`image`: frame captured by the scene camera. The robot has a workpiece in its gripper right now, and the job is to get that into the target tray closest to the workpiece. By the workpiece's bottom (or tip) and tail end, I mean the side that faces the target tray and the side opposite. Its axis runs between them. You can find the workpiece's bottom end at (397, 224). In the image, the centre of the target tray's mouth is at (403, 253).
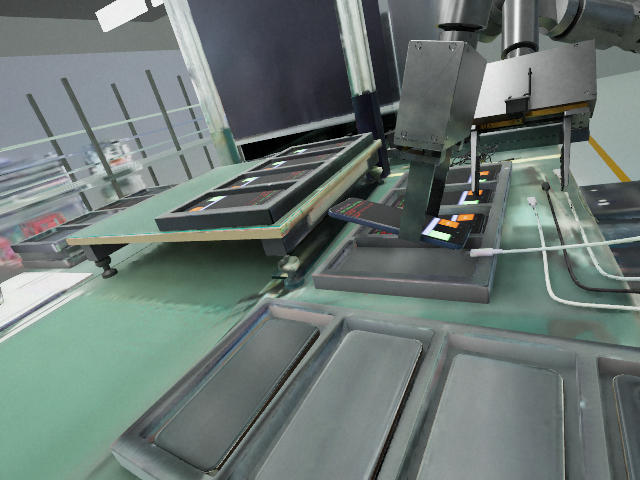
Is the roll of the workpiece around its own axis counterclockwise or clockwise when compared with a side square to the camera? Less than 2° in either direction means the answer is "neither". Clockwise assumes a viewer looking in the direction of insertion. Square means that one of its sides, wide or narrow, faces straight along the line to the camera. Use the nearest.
clockwise
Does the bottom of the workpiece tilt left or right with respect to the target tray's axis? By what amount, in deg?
left, 18°
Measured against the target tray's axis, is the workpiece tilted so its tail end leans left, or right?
right
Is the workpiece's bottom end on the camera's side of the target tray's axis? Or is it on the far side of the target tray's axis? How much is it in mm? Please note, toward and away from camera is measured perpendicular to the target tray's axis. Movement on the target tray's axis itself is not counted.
Can't tell exactly from this view: probably between 1.0 mm to the camera's side and 11.0 mm to the far side. A closer look or another angle would help.
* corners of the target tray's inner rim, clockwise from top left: (354, 237), (483, 236), (473, 276), (326, 269)
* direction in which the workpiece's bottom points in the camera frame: [-0.08, 0.91, 0.41]
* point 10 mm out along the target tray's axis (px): (402, 246)
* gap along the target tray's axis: 39.6 mm
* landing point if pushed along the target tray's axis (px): (402, 252)
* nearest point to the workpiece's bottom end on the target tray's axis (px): (398, 224)
